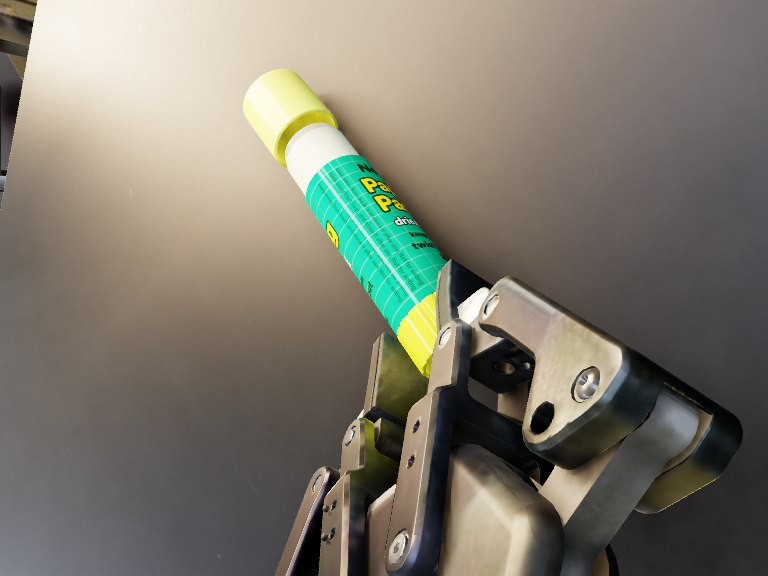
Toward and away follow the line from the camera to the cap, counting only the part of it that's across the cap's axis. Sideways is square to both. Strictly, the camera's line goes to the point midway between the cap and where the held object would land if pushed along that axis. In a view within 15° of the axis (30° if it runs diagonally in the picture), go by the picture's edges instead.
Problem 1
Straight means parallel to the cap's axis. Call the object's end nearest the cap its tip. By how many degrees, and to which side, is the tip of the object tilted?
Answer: 2° to the right
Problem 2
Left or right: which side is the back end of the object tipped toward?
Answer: Left
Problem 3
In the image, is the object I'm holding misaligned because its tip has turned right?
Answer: Yes
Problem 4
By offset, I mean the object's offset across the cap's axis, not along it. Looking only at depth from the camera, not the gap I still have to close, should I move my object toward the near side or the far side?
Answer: Toward the near side.
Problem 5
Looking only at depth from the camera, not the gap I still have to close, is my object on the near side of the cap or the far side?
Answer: It's on the far side.
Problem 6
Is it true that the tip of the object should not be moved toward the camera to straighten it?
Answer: No
